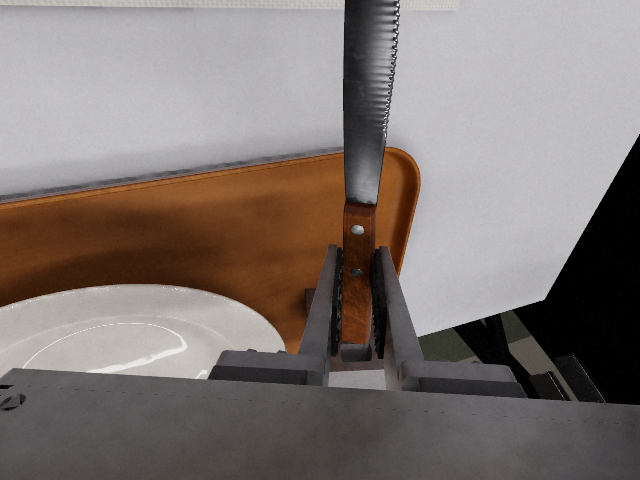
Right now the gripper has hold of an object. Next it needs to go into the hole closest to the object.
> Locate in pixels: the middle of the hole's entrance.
(356, 352)
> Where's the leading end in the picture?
(355, 336)
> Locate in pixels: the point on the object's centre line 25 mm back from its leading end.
(356, 310)
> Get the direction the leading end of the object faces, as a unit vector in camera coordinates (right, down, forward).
[0.04, 0.72, 0.69]
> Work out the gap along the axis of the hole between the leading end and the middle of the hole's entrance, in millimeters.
15.0
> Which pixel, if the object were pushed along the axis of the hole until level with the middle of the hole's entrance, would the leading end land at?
(353, 352)
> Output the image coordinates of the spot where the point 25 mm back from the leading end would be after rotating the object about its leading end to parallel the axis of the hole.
(359, 307)
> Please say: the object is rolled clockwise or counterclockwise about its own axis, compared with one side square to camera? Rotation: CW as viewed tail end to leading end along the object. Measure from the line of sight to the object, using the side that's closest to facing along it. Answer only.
clockwise
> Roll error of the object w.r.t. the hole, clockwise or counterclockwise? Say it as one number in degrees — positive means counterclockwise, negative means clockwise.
-17.3
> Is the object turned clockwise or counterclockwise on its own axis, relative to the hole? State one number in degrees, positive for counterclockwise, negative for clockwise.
-17.3
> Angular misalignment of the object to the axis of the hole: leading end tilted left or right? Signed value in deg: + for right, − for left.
2.7
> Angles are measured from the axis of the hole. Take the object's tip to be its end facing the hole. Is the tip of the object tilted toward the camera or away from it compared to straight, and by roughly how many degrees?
Away from the camera, 6.2°
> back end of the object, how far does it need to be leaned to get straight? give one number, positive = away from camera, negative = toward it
+6.2°
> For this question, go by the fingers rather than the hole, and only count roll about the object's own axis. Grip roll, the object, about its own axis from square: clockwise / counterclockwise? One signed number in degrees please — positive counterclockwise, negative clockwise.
-9.0
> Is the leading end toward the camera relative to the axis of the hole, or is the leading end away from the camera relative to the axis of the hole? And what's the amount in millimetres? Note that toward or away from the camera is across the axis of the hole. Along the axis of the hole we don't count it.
0.5 mm toward
